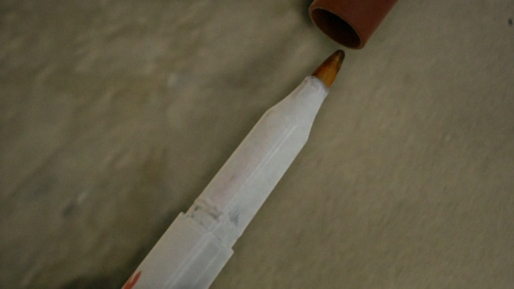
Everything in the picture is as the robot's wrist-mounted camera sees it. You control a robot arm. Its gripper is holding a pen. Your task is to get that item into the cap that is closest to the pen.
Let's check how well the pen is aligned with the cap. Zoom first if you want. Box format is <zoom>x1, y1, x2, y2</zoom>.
<zoom>180, 0, 440, 260</zoom>
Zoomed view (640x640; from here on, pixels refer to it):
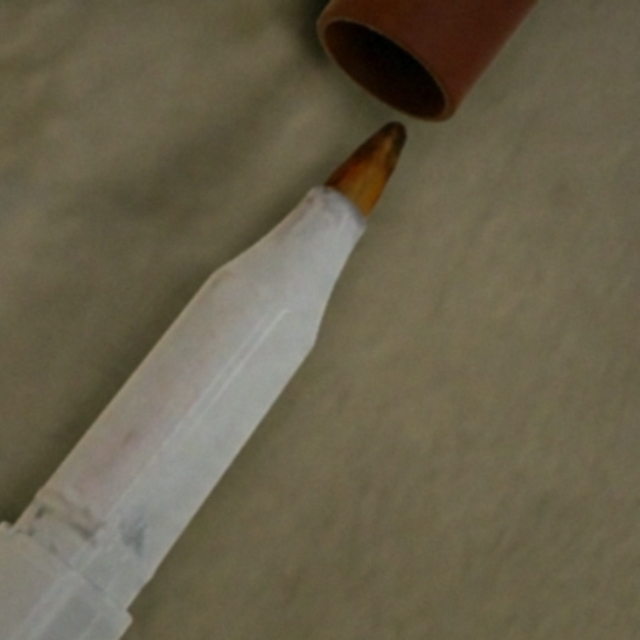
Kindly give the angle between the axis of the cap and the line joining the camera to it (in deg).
68
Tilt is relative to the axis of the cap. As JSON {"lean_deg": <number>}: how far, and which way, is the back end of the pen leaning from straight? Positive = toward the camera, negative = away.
{"lean_deg": 5}
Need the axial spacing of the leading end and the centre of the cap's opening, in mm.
2
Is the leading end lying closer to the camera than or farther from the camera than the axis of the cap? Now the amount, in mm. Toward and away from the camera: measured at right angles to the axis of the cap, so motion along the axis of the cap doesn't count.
2 mm farther
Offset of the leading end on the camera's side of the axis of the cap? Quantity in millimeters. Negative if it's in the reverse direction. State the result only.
-2
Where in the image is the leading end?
(401, 125)
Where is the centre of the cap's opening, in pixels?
(384, 69)
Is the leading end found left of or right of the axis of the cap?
right
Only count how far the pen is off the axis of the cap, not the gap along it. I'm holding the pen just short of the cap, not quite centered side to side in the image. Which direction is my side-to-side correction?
Leftward.
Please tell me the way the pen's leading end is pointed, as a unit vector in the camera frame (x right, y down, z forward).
[0.59, -0.78, 0.23]
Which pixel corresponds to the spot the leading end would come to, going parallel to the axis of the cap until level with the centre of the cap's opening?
(414, 107)
